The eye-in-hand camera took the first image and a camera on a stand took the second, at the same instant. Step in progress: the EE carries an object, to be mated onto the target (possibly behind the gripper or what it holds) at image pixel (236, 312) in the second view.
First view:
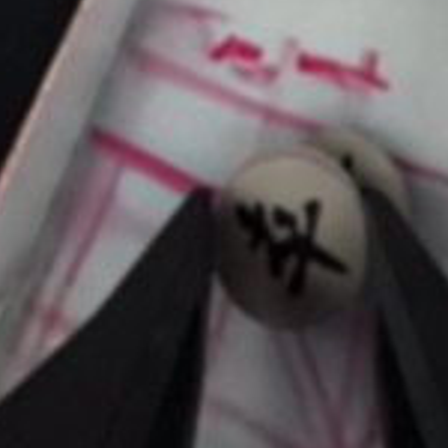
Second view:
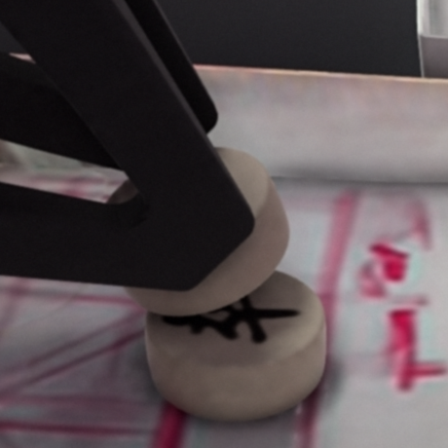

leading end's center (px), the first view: (289, 219)
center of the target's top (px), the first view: (338, 205)
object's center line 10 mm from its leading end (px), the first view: (289, 242)
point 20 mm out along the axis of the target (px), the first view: (337, 205)
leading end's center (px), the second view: (207, 254)
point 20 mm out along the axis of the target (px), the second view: (228, 195)
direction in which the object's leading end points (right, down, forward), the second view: [0.18, 0.65, 0.74]
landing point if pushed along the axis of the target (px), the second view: (209, 281)
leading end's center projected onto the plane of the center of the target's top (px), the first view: (291, 219)
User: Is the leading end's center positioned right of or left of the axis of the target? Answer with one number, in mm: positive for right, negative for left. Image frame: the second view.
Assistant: -4
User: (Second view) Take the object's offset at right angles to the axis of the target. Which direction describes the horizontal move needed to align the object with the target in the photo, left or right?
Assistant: Right
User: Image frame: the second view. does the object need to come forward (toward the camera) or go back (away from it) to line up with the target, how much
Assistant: forward, 8 mm
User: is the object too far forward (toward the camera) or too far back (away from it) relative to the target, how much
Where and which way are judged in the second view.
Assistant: too far back, 8 mm
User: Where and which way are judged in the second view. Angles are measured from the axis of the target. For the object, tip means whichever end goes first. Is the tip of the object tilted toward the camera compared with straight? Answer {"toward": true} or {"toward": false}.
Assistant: {"toward": false}
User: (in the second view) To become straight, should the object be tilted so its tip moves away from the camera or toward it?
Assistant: It should be tilted so its tip moves toward the camera.
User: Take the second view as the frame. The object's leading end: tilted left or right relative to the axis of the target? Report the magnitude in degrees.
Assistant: 18 deg right
